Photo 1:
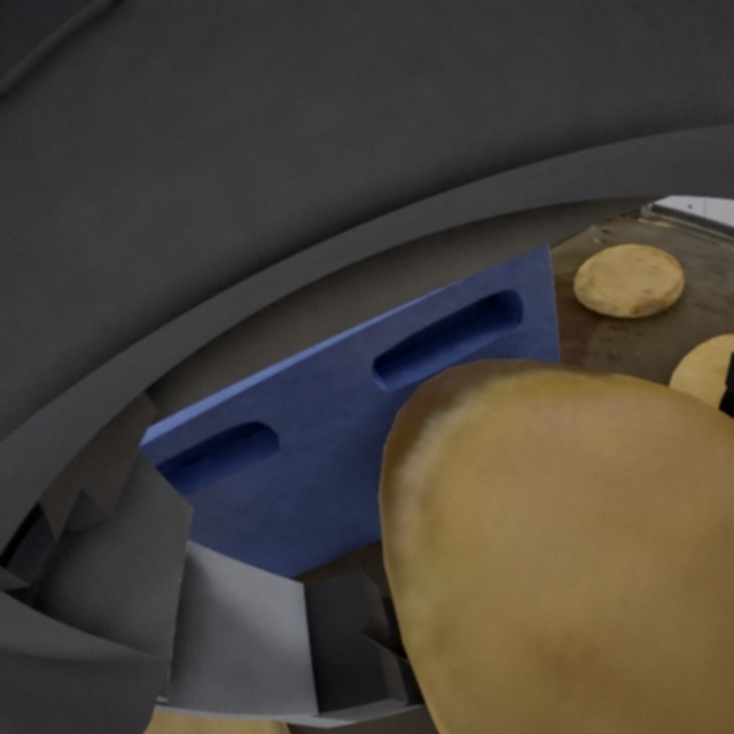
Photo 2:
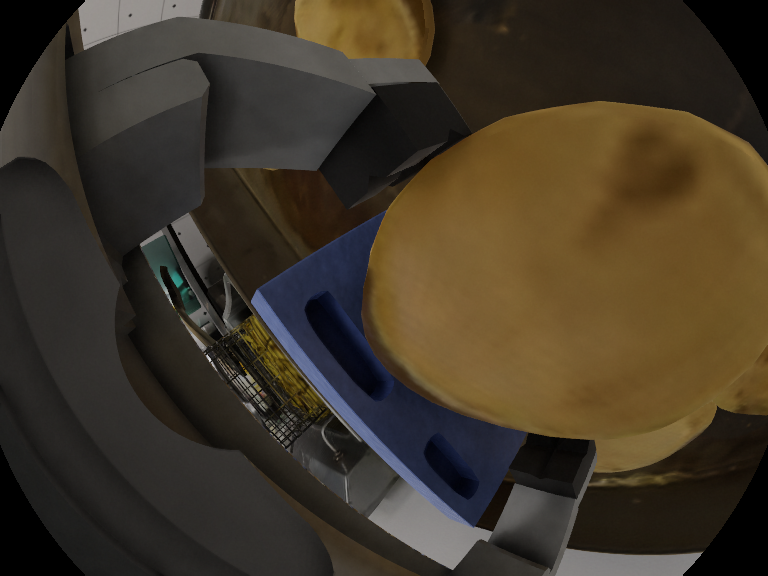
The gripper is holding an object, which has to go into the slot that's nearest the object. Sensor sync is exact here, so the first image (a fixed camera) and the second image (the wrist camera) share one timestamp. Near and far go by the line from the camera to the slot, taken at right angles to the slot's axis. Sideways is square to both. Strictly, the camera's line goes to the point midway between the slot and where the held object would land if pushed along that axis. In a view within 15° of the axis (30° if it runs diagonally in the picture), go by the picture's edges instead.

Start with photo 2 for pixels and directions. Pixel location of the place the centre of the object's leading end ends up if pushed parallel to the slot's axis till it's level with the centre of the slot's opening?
(377, 357)
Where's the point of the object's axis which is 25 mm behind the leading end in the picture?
(426, 350)
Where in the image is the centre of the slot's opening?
(350, 348)
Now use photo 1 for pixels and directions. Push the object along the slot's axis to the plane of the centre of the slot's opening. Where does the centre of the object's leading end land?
(427, 373)
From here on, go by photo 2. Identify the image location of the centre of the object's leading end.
(385, 356)
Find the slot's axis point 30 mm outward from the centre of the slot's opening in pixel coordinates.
(400, 338)
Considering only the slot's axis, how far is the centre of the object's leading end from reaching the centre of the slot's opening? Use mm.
5 mm
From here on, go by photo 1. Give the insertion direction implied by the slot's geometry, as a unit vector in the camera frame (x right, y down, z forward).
[-0.29, -0.47, 0.83]
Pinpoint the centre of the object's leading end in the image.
(436, 383)
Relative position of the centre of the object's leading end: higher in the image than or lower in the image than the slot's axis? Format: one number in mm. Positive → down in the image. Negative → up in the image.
11
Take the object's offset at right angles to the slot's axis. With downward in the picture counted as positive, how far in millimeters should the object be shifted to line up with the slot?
-11 mm
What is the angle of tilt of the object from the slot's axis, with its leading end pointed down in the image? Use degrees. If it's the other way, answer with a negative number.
4
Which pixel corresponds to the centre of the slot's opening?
(453, 338)
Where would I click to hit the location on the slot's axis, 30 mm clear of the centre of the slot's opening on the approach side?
(525, 402)
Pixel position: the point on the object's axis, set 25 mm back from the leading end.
(494, 438)
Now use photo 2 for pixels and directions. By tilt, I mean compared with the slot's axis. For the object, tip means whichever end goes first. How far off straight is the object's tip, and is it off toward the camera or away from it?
5°, away from the camera
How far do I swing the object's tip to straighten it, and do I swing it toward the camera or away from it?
5°, toward the camera
